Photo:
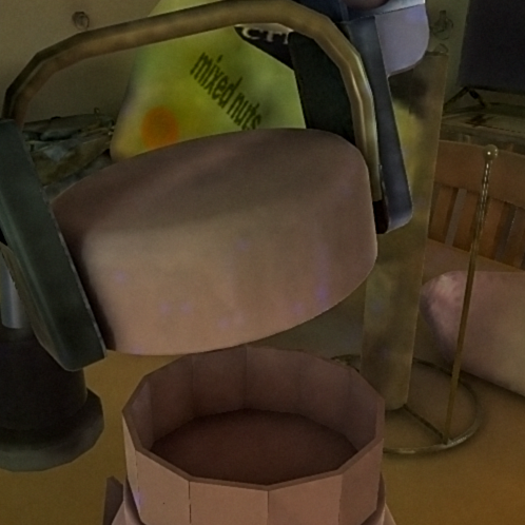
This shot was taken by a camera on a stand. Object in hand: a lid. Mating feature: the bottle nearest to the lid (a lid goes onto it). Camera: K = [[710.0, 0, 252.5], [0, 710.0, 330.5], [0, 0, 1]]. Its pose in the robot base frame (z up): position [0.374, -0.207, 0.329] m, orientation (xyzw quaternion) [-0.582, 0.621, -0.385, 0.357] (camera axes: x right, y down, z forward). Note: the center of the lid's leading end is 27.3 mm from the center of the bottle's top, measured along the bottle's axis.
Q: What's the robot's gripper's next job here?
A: Swing the lid's upper end 12 degrees right and 2 degrees away from the camera, pivoting on its lower end. Move the lid 7 mm right and 4 mm toward the camera. Then push it straight on.

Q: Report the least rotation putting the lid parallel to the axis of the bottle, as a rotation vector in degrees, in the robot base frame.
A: [12, 1, 0]

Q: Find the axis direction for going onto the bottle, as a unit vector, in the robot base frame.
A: [0.00, 0.00, -1.00]

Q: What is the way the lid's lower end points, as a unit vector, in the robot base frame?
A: [0.03, -0.20, -0.98]

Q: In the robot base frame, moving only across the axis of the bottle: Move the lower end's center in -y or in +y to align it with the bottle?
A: -y
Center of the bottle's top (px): x=254, y=405
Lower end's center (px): x=220, y=272
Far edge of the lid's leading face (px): x=221, y=219
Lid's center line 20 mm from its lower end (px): x=195, y=171
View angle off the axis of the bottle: 57 degrees
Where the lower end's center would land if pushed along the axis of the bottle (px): x=222, y=395
